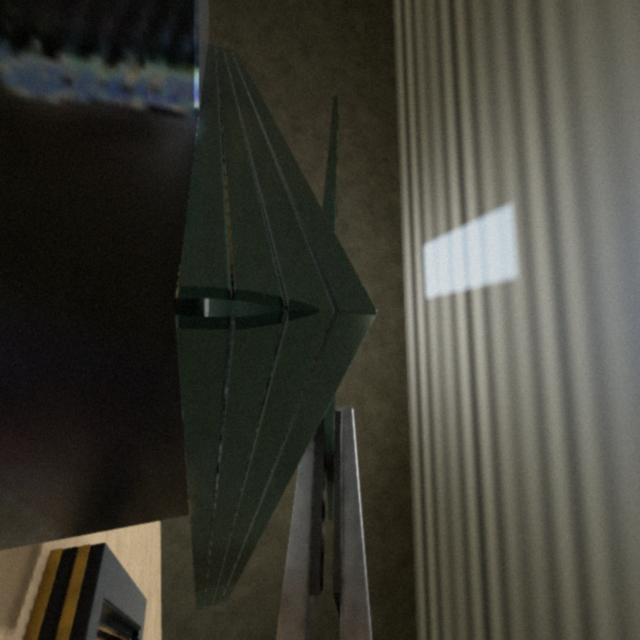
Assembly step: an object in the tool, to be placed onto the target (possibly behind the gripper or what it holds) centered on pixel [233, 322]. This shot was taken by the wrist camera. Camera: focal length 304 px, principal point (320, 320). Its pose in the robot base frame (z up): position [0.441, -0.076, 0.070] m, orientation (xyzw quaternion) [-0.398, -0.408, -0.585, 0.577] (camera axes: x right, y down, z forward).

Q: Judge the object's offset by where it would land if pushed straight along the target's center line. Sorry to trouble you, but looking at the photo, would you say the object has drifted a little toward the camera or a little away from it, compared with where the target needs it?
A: away

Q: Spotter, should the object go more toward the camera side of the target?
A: Yes

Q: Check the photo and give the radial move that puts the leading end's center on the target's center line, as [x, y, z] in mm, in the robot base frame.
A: [9.7, -19.7, 0.0]

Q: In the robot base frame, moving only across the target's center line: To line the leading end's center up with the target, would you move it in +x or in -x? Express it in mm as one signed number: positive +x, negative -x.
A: 10

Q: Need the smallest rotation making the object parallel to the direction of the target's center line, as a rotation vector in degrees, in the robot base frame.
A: [-24, 0, 0]

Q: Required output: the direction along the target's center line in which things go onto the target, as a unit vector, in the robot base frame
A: [0.00, 0.00, -1.00]

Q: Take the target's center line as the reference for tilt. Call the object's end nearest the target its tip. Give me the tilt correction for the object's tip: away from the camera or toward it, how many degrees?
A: Toward the camera, 24°

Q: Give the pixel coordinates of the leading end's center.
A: (330, 305)

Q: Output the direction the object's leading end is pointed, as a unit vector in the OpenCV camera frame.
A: [-1.00, -0.01, 0.06]

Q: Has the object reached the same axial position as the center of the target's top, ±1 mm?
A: no

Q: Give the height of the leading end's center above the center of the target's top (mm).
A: 51

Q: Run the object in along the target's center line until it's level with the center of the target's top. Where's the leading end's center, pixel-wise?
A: (230, 301)
